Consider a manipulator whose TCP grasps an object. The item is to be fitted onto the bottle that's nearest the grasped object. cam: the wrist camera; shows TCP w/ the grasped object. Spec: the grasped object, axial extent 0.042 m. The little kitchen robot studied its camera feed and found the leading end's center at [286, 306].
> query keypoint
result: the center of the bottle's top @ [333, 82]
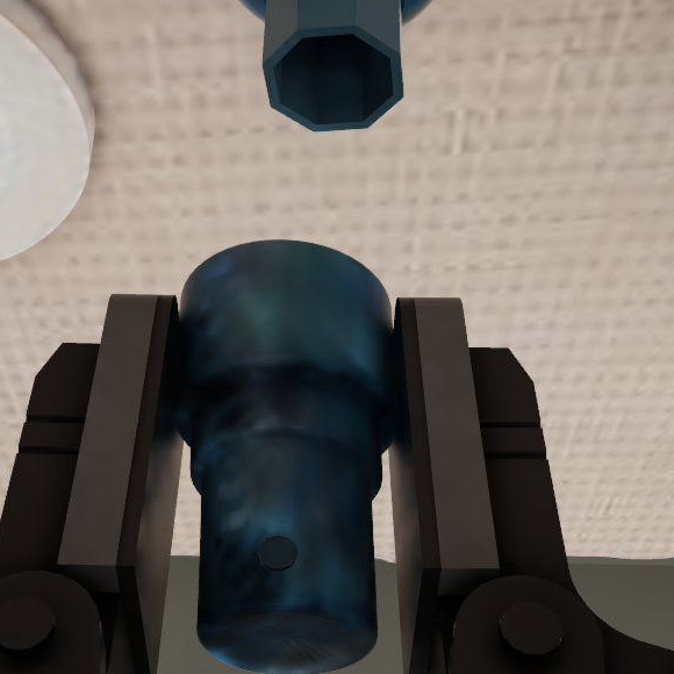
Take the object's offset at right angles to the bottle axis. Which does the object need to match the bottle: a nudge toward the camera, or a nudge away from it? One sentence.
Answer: It needs a nudge toward the camera.

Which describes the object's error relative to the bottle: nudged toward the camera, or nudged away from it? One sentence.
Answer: It's nudged away from the camera.

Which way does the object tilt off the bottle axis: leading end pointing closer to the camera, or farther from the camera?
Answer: farther

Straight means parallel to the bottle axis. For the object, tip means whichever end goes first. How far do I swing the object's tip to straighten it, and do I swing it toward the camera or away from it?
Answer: 3°, toward the camera

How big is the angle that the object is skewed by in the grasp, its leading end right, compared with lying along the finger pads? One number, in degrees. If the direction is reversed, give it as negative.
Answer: 0

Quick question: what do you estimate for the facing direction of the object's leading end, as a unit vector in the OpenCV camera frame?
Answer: [0.01, -0.79, 0.61]

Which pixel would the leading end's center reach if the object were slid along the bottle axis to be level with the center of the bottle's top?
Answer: [292, 98]

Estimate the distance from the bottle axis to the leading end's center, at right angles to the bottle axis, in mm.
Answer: 6 mm
